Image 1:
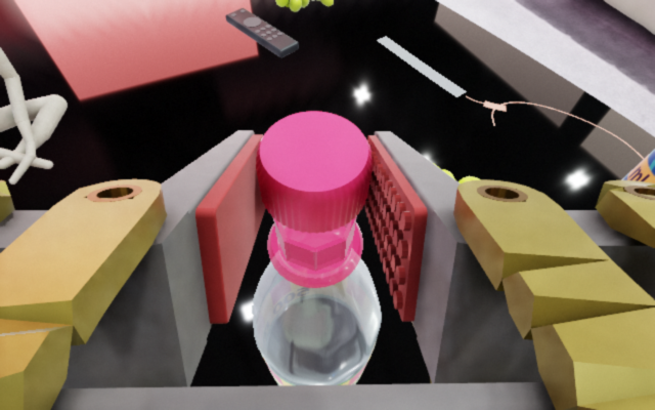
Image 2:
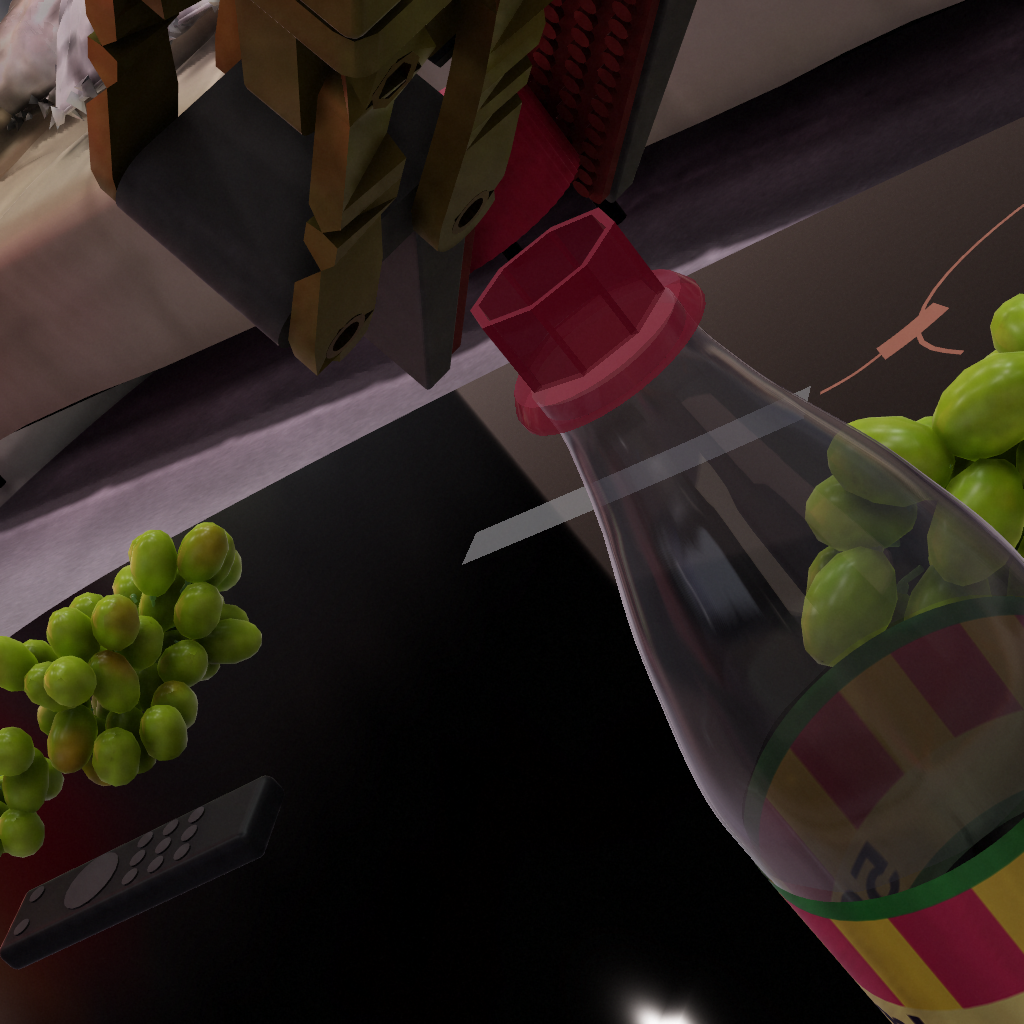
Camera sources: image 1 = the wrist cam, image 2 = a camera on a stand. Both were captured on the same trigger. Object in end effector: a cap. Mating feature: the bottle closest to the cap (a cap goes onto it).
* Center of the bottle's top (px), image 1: [315, 214]
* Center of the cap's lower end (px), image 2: [490, 220]
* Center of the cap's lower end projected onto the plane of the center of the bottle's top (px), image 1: [314, 204]
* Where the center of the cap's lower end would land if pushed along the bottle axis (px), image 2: [528, 267]

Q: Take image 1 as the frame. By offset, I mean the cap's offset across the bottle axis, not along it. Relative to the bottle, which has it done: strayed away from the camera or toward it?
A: away

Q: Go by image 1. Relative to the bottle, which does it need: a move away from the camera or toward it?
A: toward
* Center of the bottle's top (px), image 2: [541, 267]
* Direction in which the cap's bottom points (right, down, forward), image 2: [0.59, 0.71, 0.39]
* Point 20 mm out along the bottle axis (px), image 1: [314, 171]
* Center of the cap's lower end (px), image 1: [314, 187]
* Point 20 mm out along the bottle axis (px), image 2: [454, 156]

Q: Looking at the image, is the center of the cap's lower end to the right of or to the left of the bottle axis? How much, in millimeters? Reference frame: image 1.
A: 0.0 mm
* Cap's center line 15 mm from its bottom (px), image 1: [314, 150]
